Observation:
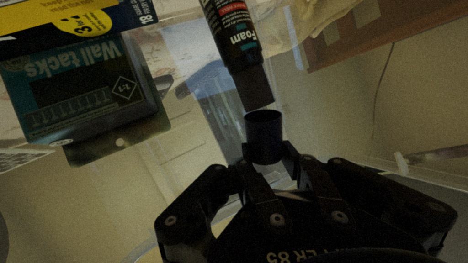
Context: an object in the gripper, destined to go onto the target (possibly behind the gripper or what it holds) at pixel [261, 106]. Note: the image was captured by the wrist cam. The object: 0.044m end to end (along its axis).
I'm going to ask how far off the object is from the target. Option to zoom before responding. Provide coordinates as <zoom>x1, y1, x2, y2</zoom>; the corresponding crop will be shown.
<zoom>220, 90, 320, 190</zoom>
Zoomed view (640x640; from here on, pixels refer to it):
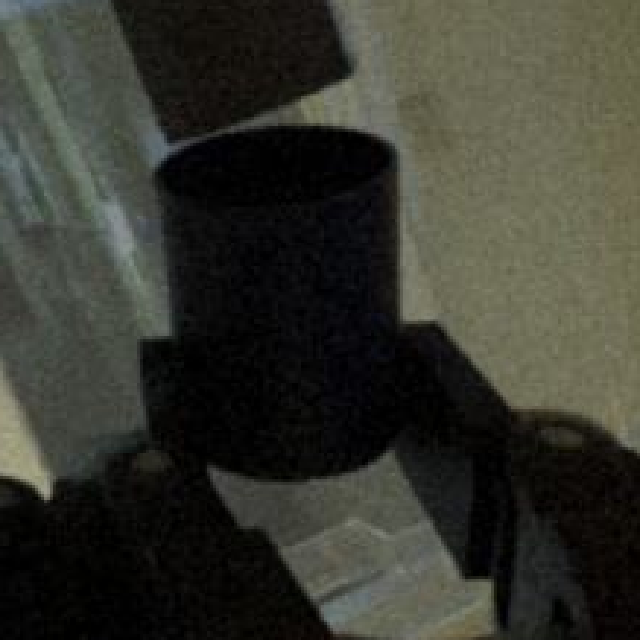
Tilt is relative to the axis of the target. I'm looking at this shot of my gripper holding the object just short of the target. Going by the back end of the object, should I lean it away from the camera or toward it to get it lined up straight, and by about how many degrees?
Toward the camera, 13.4°
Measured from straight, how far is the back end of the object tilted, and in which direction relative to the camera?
13.4°, away from the camera
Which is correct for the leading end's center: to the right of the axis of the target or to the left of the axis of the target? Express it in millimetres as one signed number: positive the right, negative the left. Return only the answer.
-1.6
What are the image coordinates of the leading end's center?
(272, 163)
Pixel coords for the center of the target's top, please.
(263, 106)
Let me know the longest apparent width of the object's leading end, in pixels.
250
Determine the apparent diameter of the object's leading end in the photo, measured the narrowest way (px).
85
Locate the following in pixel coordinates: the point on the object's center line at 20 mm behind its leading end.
(281, 289)
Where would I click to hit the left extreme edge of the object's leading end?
(150, 177)
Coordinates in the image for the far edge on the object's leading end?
(266, 125)
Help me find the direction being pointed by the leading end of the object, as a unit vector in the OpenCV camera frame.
[-0.14, -0.90, -0.41]
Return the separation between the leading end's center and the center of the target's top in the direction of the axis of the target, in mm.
8.0
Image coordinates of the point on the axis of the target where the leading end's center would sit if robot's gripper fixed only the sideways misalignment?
(283, 159)
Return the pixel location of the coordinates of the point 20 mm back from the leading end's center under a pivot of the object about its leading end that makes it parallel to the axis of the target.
(321, 292)
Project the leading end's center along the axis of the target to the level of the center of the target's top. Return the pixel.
(252, 110)
